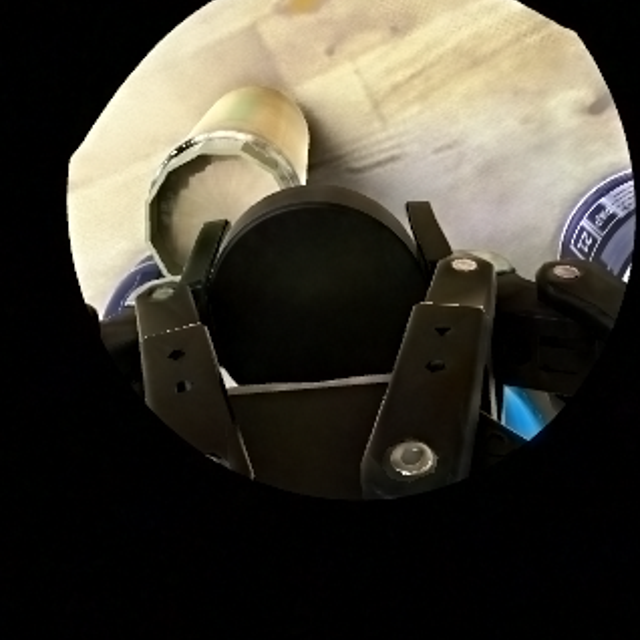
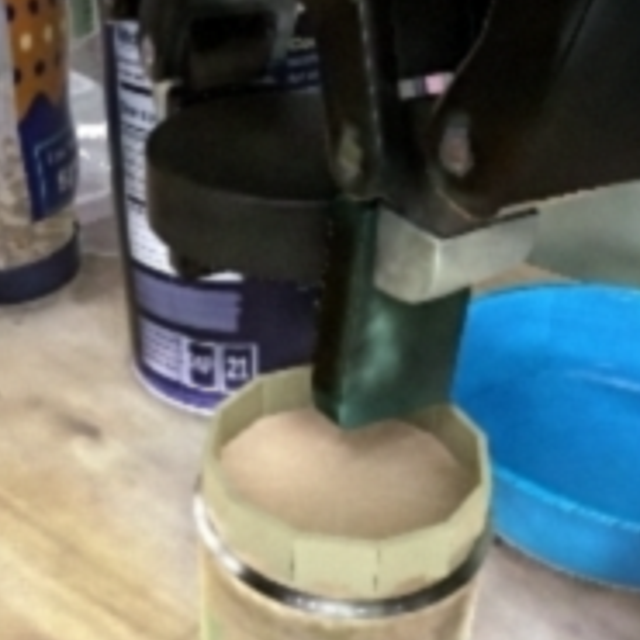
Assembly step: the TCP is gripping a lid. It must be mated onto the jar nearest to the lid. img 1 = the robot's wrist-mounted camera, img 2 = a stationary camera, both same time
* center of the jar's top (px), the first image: (219,224)
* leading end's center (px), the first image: (318,285)
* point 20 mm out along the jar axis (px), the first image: (206,254)
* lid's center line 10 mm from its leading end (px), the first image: (317,307)
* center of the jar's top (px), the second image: (344,443)
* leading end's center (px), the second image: (295,212)
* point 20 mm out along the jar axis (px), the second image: (353,336)
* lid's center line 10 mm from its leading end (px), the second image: (298,155)
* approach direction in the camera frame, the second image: [0.04, 0.85, 0.53]
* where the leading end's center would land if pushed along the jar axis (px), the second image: (289,345)
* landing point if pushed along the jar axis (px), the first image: (319,239)
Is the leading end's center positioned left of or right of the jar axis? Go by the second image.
left
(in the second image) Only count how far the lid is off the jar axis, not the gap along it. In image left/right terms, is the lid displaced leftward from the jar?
Yes
